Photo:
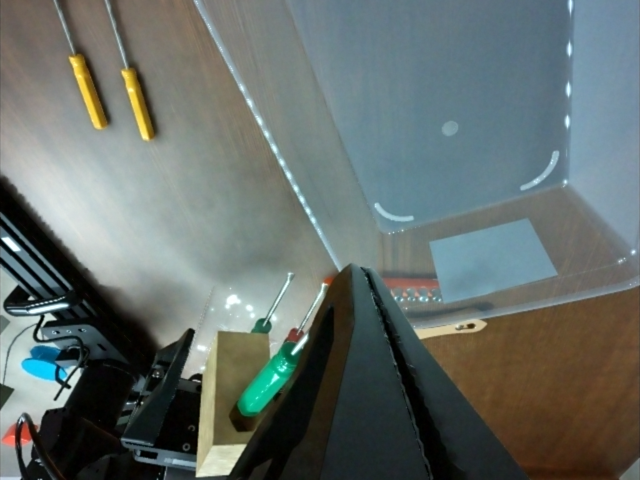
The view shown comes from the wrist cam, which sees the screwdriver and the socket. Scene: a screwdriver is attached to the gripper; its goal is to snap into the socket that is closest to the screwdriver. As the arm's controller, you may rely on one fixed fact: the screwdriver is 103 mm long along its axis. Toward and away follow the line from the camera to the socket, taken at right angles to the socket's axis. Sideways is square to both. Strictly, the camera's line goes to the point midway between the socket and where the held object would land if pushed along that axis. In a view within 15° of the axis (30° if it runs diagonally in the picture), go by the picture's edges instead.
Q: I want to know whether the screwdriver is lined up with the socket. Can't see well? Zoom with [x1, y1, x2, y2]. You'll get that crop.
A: [200, 340, 300, 440]
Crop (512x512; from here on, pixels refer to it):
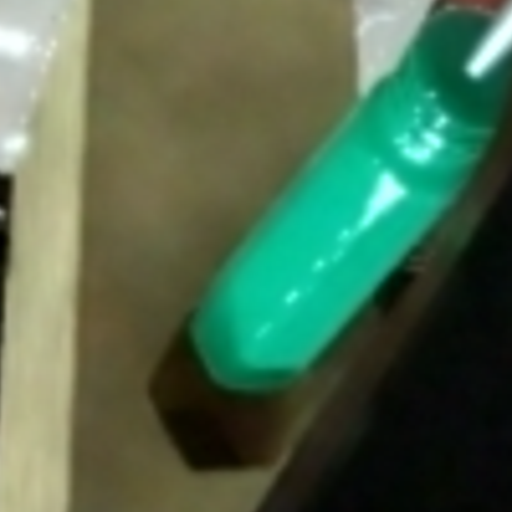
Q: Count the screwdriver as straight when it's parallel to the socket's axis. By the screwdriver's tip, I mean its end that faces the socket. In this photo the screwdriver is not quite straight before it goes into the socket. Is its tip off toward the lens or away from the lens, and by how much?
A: Toward the lens, 4°
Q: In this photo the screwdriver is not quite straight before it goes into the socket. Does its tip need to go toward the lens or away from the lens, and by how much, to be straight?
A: Away from the lens, 4°
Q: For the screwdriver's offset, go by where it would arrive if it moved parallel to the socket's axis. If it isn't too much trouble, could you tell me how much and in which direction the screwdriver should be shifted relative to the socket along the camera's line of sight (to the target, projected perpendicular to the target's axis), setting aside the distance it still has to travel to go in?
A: 2.7 mm toward the camera
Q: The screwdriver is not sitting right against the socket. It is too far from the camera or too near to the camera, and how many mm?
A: Too far from the camera, by 2.7 mm.
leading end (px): [243, 340]
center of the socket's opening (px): [232, 386]
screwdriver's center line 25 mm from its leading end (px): [345, 220]
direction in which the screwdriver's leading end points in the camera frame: [-0.46, 0.67, 0.58]
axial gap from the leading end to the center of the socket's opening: 3.1 mm
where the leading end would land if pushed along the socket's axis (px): [235, 354]
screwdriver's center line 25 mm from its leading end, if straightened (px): [313, 223]
